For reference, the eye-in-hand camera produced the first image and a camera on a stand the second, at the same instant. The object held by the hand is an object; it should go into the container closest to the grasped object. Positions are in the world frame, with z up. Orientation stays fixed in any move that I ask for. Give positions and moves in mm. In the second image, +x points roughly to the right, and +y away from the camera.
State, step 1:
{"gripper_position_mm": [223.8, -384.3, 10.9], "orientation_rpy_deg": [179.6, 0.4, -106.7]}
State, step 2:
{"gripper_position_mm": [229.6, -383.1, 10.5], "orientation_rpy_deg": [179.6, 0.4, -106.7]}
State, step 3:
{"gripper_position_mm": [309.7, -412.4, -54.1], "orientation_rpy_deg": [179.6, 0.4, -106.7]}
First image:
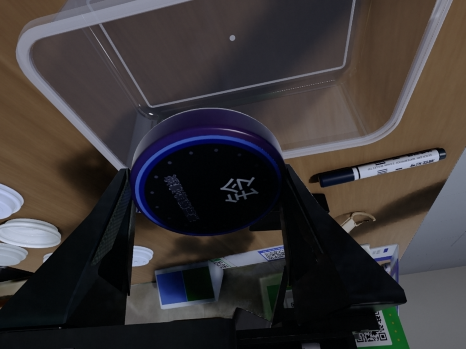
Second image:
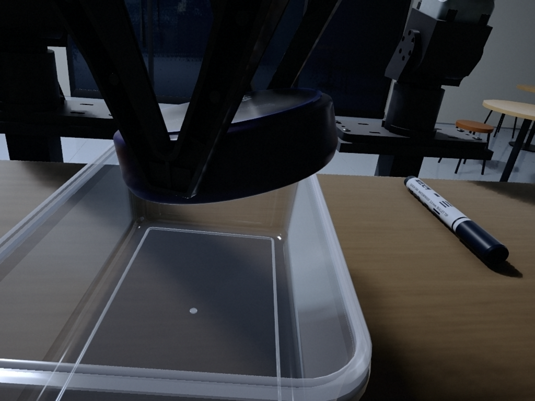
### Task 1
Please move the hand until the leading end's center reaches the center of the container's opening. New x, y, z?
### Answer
[294.0, -387.8, -82.2]

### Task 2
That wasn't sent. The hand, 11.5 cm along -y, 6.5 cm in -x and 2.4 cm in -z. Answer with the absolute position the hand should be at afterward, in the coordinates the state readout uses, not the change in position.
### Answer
[244.7, -527.4, -78.1]

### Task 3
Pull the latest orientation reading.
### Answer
[179.6, 0.4, -106.7]

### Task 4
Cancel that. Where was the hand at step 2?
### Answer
[229.6, -383.1, 10.5]
